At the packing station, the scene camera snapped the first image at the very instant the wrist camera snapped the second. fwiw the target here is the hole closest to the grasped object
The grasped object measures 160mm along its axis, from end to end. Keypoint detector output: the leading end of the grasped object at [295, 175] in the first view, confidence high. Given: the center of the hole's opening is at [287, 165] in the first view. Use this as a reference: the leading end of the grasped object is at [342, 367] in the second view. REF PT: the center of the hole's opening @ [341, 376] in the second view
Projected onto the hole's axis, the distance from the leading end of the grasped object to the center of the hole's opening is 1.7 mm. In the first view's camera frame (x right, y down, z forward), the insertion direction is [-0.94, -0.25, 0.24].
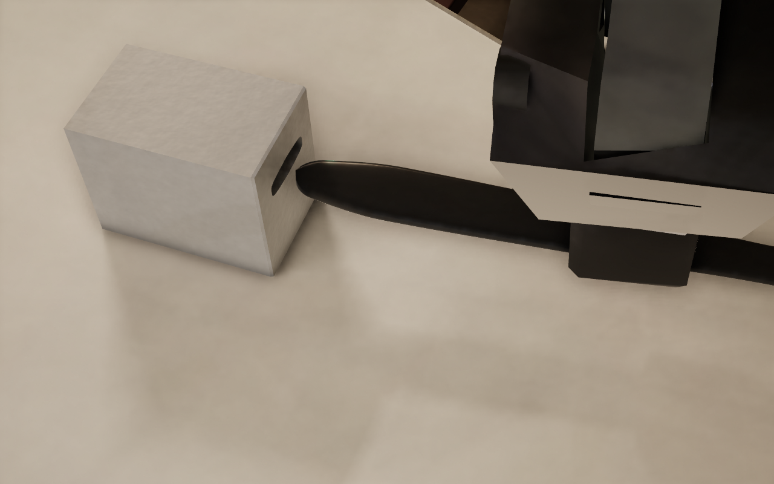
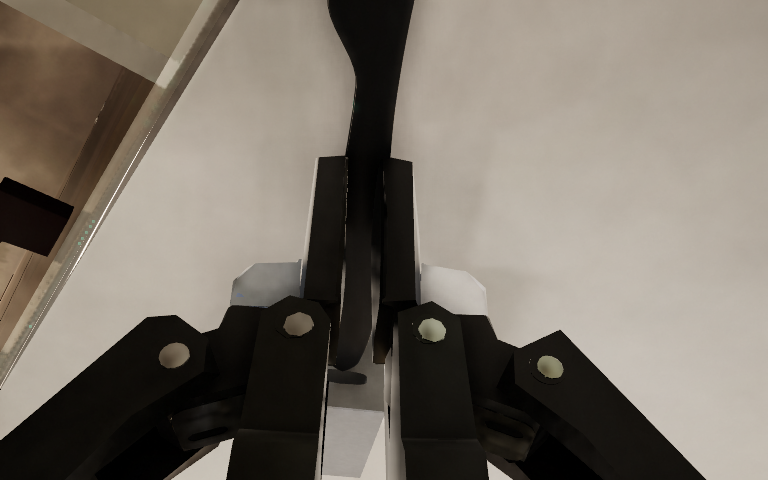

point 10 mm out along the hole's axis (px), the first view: [335, 178]
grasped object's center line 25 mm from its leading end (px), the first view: [422, 198]
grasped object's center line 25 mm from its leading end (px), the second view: [348, 309]
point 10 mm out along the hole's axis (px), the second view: [347, 355]
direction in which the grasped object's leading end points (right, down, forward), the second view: [-0.10, 0.70, 0.70]
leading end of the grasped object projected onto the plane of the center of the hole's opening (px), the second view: [341, 370]
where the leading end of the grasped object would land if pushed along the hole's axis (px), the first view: [287, 173]
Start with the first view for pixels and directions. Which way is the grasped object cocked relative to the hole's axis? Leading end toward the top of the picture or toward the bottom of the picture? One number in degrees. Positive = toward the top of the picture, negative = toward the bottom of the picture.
-4
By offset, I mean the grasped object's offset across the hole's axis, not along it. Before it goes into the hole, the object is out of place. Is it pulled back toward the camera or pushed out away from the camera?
Pushed out
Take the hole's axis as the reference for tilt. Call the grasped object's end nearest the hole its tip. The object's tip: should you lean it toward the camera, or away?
away
